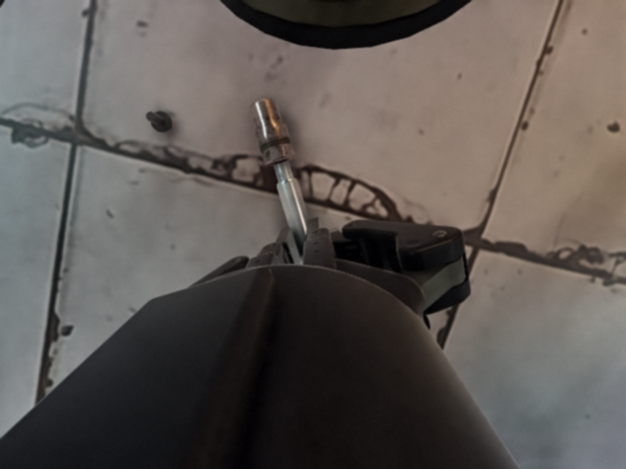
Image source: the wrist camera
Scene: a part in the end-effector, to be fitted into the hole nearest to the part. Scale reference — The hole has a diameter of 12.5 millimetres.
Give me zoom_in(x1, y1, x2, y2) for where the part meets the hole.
zoom_in(220, 130, 320, 230)
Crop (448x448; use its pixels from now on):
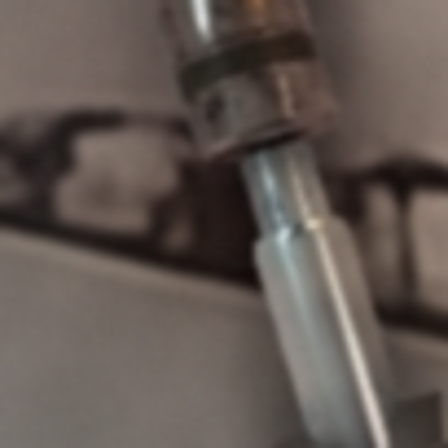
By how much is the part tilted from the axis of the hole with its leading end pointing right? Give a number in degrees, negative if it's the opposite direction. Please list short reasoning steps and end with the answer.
Leading end at (275,155)
30 mm back along its center line: (333,344)
If it were straight, that would be at (336,343)
The difference has a component of 2.9 px left
At about 6.43 px/mm, that's 2.9 / 6.43 = 0.5 mm
Its rear end leans asin(0.5 / 30) = 1° that way, so its leading end points right
Answer: 1
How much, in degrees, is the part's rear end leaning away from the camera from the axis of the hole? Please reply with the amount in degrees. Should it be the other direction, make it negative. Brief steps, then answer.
If it were straight, the part would be seen about 82° from end-on
It's seen about 78° from end-on
Its rear end leans 82 - 78 = 4° towards the camera, so its leading end points away from the camera
Answer: -4
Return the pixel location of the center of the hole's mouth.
(272,142)
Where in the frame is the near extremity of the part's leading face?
(272,148)
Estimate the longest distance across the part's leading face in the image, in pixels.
72 px
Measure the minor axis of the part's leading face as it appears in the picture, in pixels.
16 px
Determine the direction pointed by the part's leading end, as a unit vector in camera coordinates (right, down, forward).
[-0.29, -0.95, -0.06]
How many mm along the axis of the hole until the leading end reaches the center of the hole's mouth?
1.7 mm
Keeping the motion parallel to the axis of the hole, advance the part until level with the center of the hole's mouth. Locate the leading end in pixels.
(271,144)
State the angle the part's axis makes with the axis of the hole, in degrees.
4°
